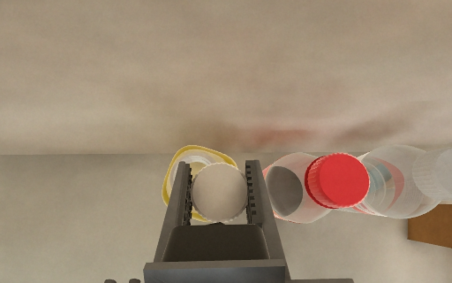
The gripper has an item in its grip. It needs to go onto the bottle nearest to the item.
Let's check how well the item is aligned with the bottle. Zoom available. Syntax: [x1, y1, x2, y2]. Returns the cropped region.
[120, 90, 310, 280]
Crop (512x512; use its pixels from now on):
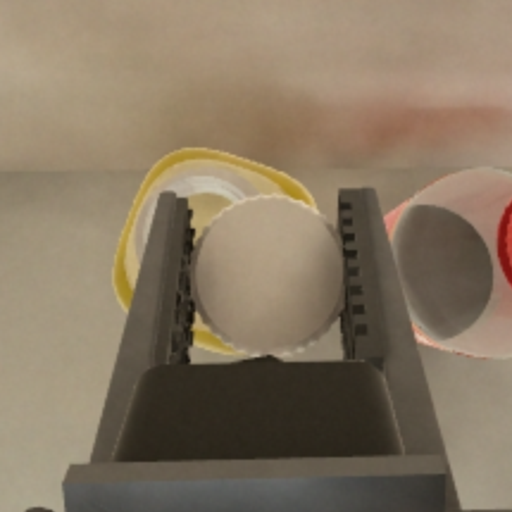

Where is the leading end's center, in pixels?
(269, 281)

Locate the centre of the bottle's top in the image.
(200, 231)

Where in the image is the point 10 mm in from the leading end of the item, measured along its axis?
(269, 275)

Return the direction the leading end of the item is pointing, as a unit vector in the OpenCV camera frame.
[-0.01, 0.31, 0.95]

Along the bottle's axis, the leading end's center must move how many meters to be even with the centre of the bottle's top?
Can't tell exactly from nearly end-on: roughly 0.002 to 0.019 m. A side view would help.

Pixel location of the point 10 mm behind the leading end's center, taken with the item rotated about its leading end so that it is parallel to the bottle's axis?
(269, 279)

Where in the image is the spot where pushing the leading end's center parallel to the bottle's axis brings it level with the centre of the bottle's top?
(269, 282)

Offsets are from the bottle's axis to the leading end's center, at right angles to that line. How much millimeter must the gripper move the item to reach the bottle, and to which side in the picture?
15 mm to the left

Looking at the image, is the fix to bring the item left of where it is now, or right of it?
The fix is to bring it left.

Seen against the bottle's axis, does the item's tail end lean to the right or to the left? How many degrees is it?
Left, 0.5°

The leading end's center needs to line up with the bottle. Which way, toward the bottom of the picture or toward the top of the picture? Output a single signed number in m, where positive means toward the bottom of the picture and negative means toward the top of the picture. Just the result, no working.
-0.011

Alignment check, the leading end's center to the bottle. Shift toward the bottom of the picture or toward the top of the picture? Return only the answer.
Up

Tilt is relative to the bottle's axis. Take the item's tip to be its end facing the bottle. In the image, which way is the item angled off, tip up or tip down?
Tip down
